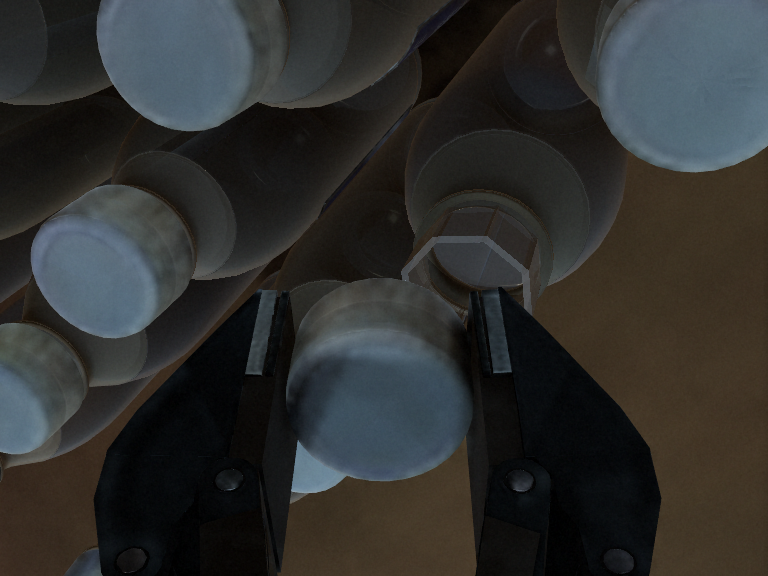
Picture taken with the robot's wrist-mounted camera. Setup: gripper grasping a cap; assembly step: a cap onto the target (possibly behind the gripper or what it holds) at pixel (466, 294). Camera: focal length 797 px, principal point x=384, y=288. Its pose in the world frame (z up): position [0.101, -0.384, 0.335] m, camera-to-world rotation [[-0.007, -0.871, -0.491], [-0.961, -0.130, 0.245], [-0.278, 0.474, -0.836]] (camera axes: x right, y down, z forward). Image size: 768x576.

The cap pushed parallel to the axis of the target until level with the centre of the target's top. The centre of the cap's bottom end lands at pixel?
x=405, y=308

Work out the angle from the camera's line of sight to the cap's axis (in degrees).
33.5 deg

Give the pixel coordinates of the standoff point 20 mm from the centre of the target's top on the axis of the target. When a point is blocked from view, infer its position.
x=444, y=349

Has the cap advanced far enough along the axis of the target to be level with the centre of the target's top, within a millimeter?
No

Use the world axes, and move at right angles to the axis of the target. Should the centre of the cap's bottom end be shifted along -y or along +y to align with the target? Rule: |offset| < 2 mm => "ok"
-y

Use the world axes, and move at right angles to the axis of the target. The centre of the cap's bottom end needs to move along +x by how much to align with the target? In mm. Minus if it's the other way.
5.1

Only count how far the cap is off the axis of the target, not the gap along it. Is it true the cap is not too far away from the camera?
No

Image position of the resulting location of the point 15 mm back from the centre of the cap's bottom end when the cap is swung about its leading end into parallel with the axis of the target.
x=357, y=401

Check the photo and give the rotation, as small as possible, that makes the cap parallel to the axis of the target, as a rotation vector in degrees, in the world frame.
[-15, -1, 0]

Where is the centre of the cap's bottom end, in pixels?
x=382, y=353

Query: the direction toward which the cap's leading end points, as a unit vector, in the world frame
[-0.01, 0.25, -0.97]

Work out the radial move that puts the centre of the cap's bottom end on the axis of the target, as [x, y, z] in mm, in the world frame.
[5.1, -12.2, 0.0]

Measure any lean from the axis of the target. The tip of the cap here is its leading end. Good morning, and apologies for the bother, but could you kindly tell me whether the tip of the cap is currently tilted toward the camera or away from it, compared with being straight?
Away

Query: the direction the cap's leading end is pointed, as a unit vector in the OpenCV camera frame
[0.03, -0.48, 0.88]

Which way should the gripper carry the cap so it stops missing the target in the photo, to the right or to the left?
It should carry it to the right.

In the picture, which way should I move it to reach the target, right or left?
right

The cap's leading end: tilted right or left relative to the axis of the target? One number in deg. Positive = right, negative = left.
-13.5

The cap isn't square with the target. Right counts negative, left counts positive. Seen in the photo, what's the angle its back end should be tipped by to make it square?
13.5°

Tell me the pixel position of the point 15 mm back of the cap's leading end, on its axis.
x=380, y=402
